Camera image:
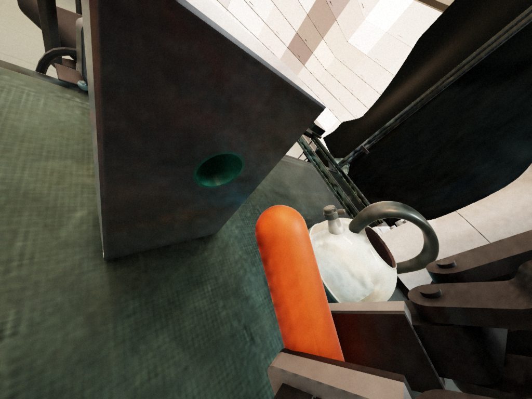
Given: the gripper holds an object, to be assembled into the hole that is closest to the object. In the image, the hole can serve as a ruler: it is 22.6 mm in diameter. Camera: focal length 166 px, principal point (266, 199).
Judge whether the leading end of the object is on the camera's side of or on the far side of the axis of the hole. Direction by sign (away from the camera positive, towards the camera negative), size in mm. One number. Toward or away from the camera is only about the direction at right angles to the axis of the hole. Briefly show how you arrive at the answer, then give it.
Leading end at (273, 205), hole at (220, 171)
Gap along the axis ≈ 29.8 mm
Pushed straight in, it lands at (241, 148)
Its miss has a component of 11.4 px towards the camera
Scale that way ≈ 1.39 px/mm
Offset = 11.4 / 1.39 = 8.2 mm
=> -8.2
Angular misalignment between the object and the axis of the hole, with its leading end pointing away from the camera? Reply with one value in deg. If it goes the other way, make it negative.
-17
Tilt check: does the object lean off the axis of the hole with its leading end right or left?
right
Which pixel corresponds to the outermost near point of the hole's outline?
(211, 157)
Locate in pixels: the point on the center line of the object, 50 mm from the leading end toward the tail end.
(310, 342)
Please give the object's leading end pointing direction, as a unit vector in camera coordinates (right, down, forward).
[-0.26, -0.96, 0.07]
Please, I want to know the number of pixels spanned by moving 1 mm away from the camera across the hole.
1.3
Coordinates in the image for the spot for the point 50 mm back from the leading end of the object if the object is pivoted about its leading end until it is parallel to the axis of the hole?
(361, 360)
